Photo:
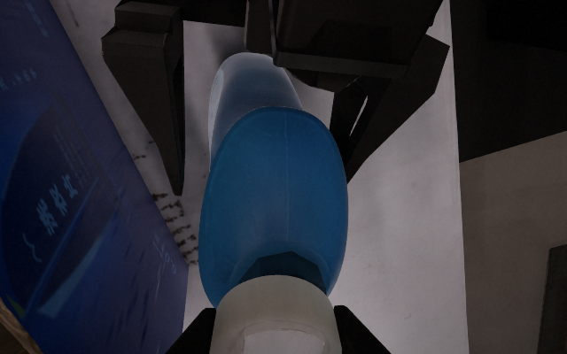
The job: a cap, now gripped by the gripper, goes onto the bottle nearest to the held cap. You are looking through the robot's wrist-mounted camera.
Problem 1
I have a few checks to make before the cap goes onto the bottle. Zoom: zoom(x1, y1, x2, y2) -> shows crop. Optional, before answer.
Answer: zoom(180, 154, 380, 354)
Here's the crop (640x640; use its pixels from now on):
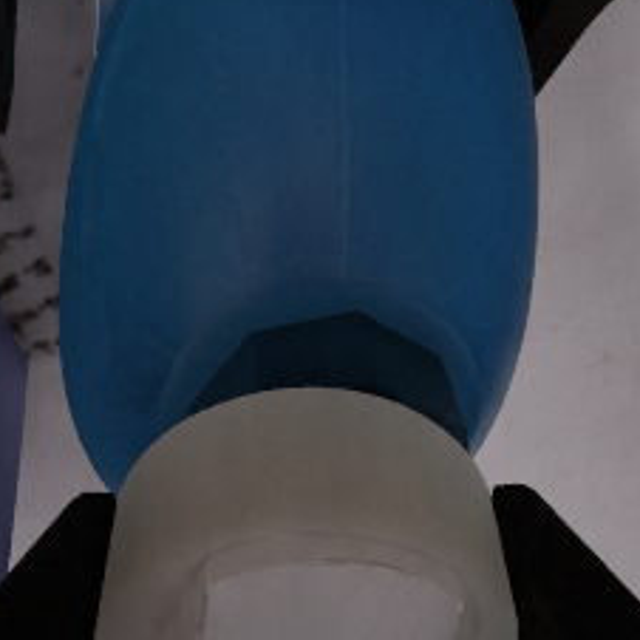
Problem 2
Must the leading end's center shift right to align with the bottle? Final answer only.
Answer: Yes
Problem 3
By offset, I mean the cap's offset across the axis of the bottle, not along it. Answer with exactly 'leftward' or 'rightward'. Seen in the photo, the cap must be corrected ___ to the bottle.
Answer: rightward
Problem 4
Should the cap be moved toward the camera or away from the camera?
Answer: away from the camera
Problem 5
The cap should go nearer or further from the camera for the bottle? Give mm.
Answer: Further, 5.4 mm.
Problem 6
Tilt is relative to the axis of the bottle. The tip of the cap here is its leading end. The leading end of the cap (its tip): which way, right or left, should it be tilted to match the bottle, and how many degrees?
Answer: Left, 6°
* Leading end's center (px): (304, 535)
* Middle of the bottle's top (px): (339, 501)
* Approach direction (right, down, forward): [-0.15, -0.42, 0.90]
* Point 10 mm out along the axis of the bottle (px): (357, 587)
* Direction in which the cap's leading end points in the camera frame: [-0.04, -0.45, 0.89]
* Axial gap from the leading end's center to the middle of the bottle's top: 8.4 mm
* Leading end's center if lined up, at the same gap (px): (354, 573)
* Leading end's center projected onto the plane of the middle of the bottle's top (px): (292, 464)
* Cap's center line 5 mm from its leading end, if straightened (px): (312, 582)
